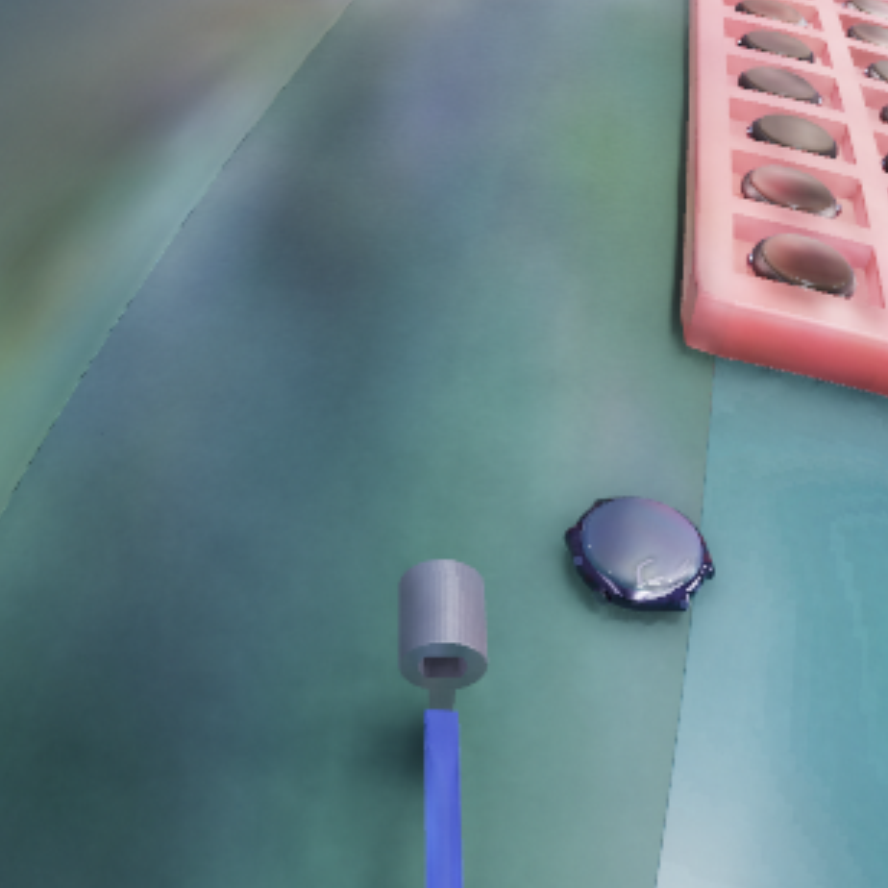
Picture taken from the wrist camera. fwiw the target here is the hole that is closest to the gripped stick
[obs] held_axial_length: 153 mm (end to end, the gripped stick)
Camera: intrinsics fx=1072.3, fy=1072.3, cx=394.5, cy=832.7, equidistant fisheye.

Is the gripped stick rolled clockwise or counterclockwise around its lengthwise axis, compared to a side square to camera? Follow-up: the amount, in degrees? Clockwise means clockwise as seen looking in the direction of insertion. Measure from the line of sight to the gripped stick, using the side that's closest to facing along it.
Can't tell exactly from this view: probably between 25° clockwise and 12° counterclockwise. A closer look or another angle would help.

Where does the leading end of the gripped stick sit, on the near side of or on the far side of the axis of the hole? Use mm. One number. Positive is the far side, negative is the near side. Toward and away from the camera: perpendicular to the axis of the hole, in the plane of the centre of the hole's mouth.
-0.4

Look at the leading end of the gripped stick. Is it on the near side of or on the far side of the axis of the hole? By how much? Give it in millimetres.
0.4 mm to the near side
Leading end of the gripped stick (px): (441, 711)
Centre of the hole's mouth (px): (443, 667)
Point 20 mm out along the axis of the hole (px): (444, 736)
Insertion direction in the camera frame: [0.01, -0.91, 0.42]
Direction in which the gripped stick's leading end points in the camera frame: [0.00, -0.91, 0.42]
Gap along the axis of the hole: 13.1 mm
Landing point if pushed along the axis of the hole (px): (440, 666)
